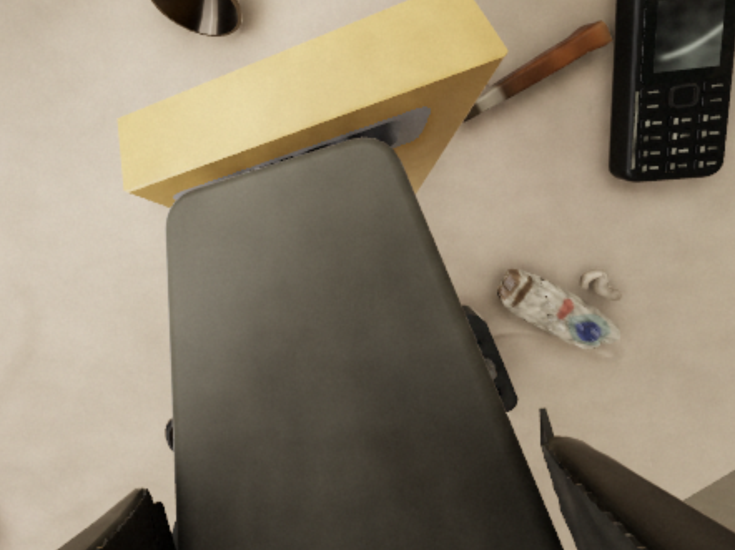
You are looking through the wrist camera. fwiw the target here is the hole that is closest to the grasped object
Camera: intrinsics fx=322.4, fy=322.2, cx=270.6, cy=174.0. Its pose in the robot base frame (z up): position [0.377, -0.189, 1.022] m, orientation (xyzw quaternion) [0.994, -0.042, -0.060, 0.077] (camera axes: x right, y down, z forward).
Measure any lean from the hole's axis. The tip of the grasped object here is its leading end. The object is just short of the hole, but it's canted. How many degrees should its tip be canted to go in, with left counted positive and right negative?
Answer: +3°

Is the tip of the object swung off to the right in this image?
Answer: Yes.

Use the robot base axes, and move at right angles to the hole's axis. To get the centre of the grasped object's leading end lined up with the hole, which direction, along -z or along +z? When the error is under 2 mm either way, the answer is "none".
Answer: -z

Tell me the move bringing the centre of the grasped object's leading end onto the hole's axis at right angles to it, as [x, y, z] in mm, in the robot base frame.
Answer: [6.8, -6.8, -15.9]

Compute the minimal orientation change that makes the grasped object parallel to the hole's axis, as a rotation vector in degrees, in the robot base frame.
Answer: [5, 3, 2]

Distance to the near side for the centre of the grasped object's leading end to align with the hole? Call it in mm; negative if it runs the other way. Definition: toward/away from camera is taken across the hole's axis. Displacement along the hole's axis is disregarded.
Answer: -17.2

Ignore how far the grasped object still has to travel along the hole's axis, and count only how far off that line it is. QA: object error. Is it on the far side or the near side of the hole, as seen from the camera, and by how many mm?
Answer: Near side, 17.2 mm

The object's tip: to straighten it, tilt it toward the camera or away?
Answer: Toward, by 5°.

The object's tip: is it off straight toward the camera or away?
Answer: Away, by 5°.

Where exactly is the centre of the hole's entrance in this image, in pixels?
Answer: x=299, y=166

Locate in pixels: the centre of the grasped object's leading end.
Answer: x=273, y=172

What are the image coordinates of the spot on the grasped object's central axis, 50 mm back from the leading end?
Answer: x=327, y=429

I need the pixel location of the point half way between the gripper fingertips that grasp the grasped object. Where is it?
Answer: x=335, y=506

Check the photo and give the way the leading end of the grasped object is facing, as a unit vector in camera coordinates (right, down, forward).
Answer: [-0.18, -0.88, 0.44]

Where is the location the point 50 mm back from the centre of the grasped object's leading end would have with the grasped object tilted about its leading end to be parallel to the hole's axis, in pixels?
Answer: x=342, y=417

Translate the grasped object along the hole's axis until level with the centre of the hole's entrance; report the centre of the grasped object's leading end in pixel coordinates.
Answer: x=267, y=150
